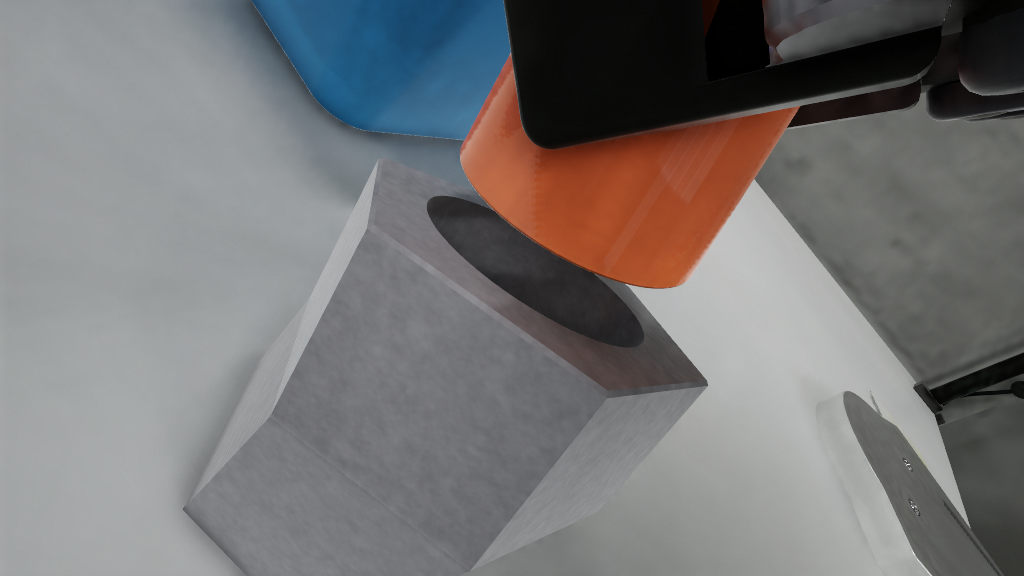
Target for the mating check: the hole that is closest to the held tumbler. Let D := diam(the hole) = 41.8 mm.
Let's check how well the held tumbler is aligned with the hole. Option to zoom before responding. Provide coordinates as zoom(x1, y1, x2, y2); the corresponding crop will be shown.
zoom(340, 60, 740, 460)
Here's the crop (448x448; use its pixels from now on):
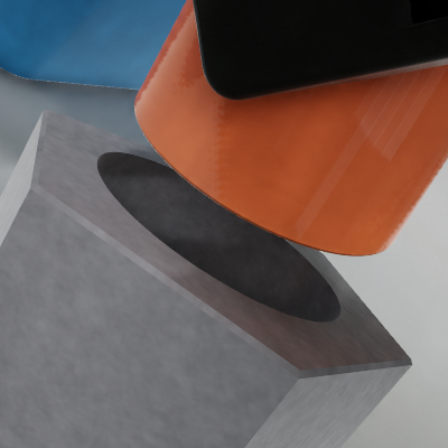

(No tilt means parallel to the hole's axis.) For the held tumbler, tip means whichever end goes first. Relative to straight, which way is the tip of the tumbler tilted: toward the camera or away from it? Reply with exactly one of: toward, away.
away

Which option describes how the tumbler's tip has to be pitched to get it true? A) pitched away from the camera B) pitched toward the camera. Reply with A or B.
B

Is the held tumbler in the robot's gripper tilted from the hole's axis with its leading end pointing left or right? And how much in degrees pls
right, 3.1°

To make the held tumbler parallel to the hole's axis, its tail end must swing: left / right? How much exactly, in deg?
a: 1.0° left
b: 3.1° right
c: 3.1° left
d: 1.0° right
b

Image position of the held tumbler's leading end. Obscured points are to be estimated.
(268, 160)

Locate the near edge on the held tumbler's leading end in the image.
(234, 216)

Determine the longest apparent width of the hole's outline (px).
287 px

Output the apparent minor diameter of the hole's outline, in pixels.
74 px

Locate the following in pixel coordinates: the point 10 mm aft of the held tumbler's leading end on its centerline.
(304, 98)

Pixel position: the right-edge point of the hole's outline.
(340, 306)

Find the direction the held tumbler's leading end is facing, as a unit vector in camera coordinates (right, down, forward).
[-0.41, 0.74, 0.53]

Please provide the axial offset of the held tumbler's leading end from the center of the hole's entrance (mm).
12.1 mm

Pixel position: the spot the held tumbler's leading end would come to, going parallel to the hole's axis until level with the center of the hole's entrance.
(223, 229)
